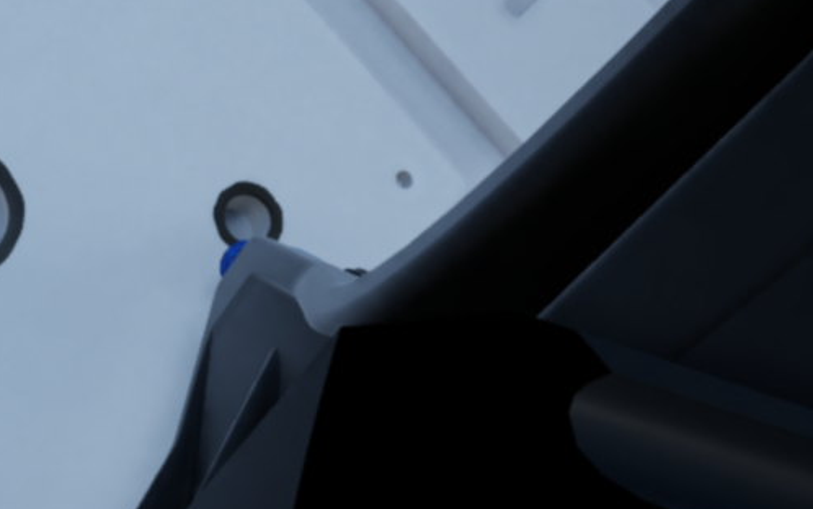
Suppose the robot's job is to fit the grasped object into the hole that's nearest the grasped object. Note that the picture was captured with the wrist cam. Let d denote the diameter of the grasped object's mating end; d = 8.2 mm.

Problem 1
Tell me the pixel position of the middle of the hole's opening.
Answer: (248, 218)
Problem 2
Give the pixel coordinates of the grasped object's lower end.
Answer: (244, 265)
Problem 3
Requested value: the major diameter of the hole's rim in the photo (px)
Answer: 52
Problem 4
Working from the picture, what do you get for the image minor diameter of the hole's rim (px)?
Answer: 46
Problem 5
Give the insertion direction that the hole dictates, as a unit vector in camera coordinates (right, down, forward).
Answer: [-0.31, 0.29, 0.91]
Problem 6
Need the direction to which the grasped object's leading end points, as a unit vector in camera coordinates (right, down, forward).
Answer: [-0.22, -0.09, 0.97]
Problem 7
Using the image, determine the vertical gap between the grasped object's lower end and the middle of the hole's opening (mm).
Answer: 13.0
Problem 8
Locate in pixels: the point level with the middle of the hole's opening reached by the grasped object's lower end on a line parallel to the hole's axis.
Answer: (217, 281)
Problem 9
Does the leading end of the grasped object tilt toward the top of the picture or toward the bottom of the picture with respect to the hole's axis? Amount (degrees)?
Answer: 23 degrees up
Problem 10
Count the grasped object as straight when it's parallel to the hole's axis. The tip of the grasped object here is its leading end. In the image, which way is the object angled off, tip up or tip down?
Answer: Tip up
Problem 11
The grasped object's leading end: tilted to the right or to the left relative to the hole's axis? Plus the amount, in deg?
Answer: 4 degrees right
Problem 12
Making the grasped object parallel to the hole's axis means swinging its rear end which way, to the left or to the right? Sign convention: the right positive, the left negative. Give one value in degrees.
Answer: 4
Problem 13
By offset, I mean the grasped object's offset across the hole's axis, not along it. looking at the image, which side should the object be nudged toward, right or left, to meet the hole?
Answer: right
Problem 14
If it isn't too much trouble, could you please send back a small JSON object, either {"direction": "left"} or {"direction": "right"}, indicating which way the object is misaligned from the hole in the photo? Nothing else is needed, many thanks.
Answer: {"direction": "left"}
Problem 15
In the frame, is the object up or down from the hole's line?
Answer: It's down from the line in the frame.
